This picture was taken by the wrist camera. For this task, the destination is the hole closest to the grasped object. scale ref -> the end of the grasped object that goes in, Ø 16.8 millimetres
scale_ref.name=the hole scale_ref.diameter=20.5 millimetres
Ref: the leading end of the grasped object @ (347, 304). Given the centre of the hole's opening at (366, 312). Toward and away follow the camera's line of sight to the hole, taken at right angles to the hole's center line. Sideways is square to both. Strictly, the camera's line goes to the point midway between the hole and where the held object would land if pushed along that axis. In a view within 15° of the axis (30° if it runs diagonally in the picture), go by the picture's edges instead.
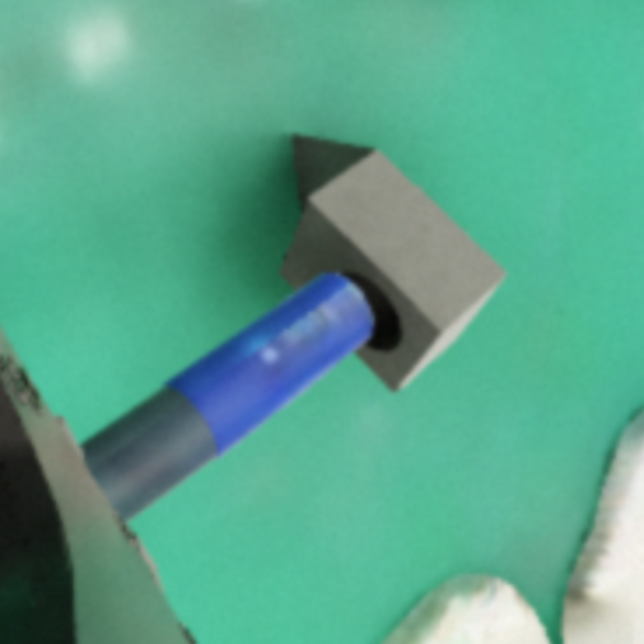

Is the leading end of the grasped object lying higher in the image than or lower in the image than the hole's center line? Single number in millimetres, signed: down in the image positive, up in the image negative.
-3.8

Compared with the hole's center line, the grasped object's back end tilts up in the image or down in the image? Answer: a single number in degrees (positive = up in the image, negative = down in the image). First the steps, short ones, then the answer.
Leading end at (347, 304)
50 mm back along its center line: (157, 444)
If it were straight, that would be at (160, 446)
The difference has a component of 3.8 px up in the image
At about 5.45 px/mm, that's 3.8 / 5.45 = 0.7 mm
Its back end leans asin(0.7 / 50) = 1° that way, so its leading end points down in the image
Answer: 1

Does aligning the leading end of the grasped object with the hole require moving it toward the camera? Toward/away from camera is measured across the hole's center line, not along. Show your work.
Leading end at (347, 304), hole at (366, 312)
Gap along the axis ≈ 9.4 mm
Pushed straight in, it lands at (376, 281)
Its miss has a component of 27.4 px toward the camera
Scale that way ≈ 2.57 px/mm
Offset = 27.4 / 2.57 = 10.7 mm
Answer: No

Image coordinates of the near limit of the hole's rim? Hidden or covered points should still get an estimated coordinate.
(387, 296)

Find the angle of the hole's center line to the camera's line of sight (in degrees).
57°

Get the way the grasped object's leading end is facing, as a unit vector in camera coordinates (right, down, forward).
[0.79, -0.51, 0.34]
